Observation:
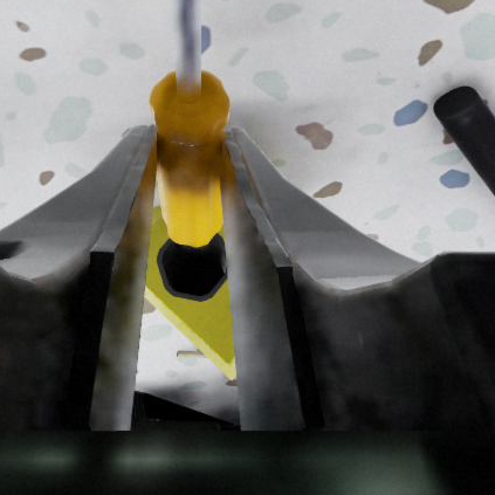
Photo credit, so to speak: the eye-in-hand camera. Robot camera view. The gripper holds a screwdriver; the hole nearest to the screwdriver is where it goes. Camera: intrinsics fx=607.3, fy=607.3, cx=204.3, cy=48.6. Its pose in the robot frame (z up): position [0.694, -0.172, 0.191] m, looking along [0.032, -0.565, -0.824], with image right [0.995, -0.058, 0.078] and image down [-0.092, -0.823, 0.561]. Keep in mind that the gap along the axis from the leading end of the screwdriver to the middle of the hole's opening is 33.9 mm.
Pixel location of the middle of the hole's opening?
(194, 262)
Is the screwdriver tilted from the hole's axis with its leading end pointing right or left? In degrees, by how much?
left, 4 deg
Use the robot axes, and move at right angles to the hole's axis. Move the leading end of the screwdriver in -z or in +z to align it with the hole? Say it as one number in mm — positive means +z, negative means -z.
3.1
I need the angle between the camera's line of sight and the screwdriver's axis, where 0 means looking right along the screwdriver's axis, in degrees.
22 deg
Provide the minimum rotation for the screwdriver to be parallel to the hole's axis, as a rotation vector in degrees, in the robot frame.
[4, -1, 3]
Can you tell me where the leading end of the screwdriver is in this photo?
(193, 220)
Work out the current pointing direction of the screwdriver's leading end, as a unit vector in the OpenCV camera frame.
[-0.01, 0.61, 0.79]
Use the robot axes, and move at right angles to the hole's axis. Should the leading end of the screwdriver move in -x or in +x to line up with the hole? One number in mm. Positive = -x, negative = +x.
2.3
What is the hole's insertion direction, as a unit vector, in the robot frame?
[0.03, -0.93, -0.37]
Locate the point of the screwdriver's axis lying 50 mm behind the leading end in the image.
(190, 136)
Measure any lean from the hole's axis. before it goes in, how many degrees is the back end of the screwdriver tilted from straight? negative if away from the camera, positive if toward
-3°
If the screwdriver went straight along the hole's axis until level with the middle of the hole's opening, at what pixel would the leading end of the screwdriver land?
(199, 251)
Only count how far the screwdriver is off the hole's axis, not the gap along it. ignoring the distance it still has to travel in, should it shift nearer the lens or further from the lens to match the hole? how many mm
nearer the lens, 3.0 mm
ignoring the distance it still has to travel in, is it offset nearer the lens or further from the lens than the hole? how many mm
further from the lens, 3.0 mm
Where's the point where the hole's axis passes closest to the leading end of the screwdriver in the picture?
(186, 232)
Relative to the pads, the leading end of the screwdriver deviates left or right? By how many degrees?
right, 1 deg
